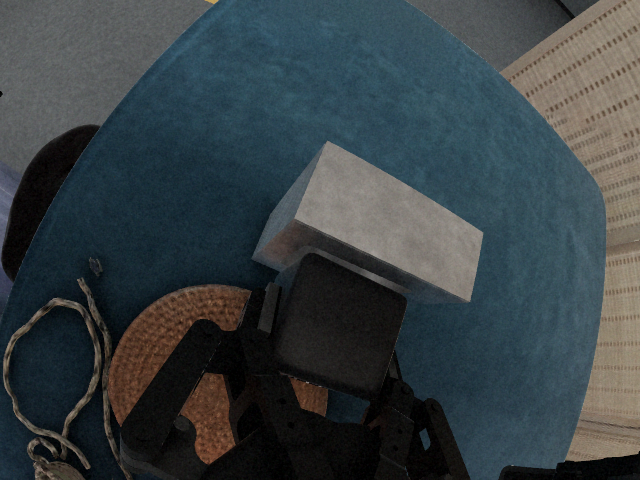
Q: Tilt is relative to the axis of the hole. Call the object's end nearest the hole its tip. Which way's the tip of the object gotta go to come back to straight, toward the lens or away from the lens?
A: Toward
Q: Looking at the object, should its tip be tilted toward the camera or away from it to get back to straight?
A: toward
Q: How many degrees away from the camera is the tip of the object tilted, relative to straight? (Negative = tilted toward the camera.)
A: 4°
